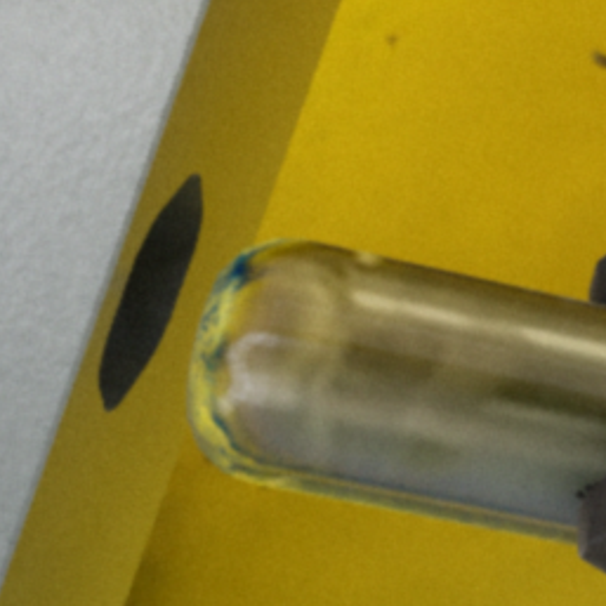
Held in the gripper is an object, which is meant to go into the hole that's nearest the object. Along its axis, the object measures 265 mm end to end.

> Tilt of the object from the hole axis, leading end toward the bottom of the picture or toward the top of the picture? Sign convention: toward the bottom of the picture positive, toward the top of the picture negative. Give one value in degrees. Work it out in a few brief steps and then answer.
Leading end at (197, 342)
30 mm back along its center line: (458, 397)
If it were straight, that would be at (449, 434)
The difference has a component of 37.6 px toward the top of the picture
At about 8.88 px/mm, that's 37.6 / 8.88 = 4.2 mm
Its tail end leans asin(4.2 / 30) = 8° that way, so its leading end points toward the bottom of the picture
Answer: +8
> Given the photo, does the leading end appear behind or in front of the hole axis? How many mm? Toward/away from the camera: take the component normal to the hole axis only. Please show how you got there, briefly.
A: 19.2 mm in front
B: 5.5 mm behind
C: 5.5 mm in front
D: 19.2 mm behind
Leading end at (197, 342), hole at (153, 292)
Gap along the axis ≈ 7.8 mm
Pushed straight in, it lands at (131, 319)
Its miss has a component of 10.6 px toward the viewer
Scale that way ≈ 1.94 px/mm
Offset = 10.6 / 1.94 = 5.5 mm
Answer: C
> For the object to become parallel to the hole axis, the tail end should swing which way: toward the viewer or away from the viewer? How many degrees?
6° toward
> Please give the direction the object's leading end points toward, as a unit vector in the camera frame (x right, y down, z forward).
[-0.97, -0.22, -0.13]
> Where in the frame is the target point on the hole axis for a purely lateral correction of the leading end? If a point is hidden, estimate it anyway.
(217, 315)
